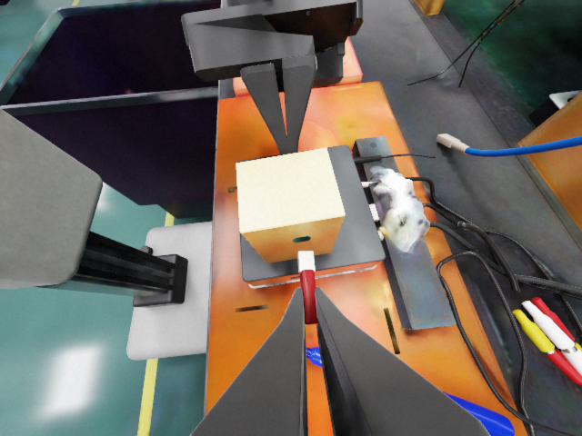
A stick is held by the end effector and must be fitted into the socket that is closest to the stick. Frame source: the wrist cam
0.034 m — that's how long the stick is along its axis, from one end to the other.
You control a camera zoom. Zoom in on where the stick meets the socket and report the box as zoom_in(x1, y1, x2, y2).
zoom_in(250, 220, 370, 340)
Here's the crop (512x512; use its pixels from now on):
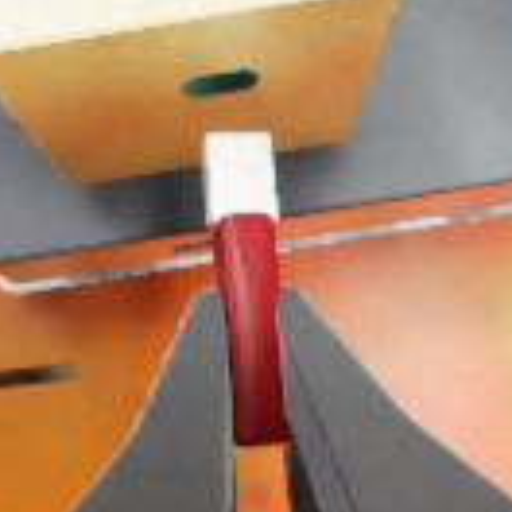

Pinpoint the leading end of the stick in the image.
(235,136)

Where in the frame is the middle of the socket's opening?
(220,84)

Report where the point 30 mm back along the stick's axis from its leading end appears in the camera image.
(257,404)

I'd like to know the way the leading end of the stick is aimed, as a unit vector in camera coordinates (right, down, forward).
[-0.05, -0.92, 0.39]

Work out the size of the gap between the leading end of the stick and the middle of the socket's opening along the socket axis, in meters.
0.0069 m

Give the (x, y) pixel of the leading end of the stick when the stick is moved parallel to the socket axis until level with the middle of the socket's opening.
(225,83)

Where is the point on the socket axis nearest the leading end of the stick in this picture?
(230,137)

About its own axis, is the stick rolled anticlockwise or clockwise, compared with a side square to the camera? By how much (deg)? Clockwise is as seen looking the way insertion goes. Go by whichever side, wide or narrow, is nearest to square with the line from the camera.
Unclear from this view: somewhere between 30° clockwise and 2° clockwise. A closer look or another angle would help.

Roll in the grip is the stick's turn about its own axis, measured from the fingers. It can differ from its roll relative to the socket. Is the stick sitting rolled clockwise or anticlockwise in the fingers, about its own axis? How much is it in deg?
Unclear from this view: probably between 20° clockwise and 8° anticlockwise. I'd look again from closer, or from another side.

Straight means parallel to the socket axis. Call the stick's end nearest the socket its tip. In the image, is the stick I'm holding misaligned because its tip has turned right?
Yes

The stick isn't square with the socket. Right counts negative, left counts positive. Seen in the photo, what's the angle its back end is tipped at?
6°
